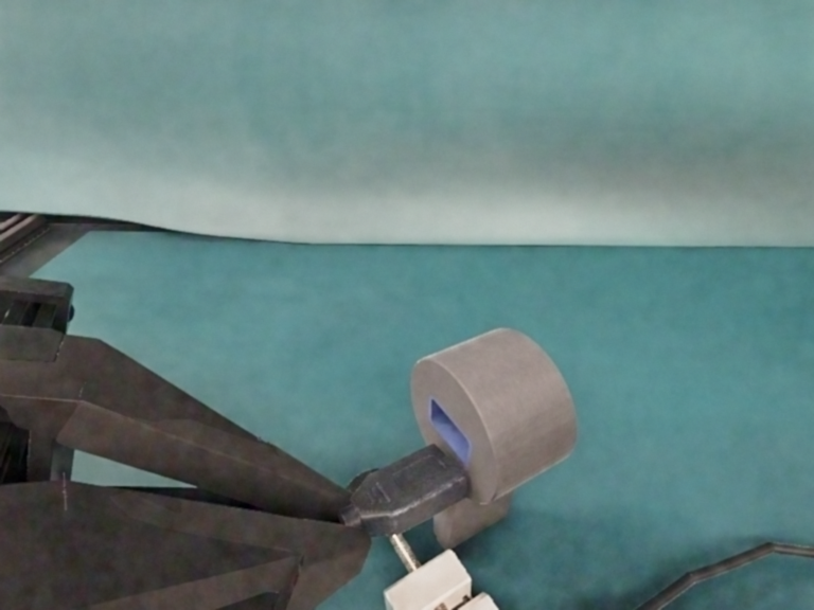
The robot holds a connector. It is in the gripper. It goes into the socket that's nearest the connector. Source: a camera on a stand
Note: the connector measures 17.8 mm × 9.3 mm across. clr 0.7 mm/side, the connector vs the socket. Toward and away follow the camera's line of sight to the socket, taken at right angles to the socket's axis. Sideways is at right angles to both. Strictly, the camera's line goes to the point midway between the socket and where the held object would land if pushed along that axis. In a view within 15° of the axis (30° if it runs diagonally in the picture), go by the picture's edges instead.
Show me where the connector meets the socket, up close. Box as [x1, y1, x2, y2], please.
[270, 350, 530, 610]
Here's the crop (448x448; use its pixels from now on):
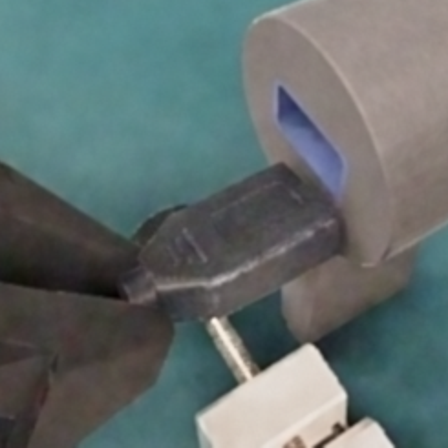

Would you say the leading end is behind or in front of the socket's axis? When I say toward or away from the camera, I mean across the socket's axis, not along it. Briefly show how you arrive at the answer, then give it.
Leading end at [311, 205], socket at [307, 139]
Gap along the axis ≈ 2.2 mm
Pushed straight in, it lands at [322, 199]
Its miss has a component of 13.4 px away from the viewer
Scale that way ≈ 2.28 px/mm
Offset = 13.4 / 2.28 = 5.9 mm
=> Behind

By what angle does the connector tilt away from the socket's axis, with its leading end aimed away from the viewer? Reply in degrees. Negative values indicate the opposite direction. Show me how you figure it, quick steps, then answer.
Leading end at [311, 205]
30 mm back along its center line: [152, 287]
If it were straight, that would be at [153, 287]
The difference has a component of 0.6 px away from the viewer
At about 1.19 px/mm, that's 0.6 / 1.19 = 0.5 mm
Its back end leans asin(0.5 / 30) = 1° that way, so its leading end points toward the viewer
=> -1

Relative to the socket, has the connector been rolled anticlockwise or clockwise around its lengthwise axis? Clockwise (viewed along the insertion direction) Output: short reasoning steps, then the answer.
Across its leading end, its midline runs from [284, 176] to [341, 236]
Matched to the socket, that would run from [284, 168] to [341, 244]
So it's rolled about 13° anticlockwise
=> Anticlockwise

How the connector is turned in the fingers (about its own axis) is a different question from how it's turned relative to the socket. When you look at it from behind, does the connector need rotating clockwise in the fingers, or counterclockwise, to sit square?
clockwise

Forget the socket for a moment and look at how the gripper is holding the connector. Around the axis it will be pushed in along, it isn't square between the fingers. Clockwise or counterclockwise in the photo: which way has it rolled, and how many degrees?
counterclockwise, 7 degrees

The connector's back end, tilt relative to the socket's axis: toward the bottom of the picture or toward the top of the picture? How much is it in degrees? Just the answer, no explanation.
0°
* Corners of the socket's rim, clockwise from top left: [278, 81], [343, 158], [338, 200], [276, 122]
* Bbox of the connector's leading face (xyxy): [282, 156, 343, 257]
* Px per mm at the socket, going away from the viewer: 2.3
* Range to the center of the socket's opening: 14.6 cm
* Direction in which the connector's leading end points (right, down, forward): [0.87, -0.30, 0.40]
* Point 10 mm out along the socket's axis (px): [257, 163]
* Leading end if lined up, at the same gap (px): [297, 144]
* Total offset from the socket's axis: 11.5 mm
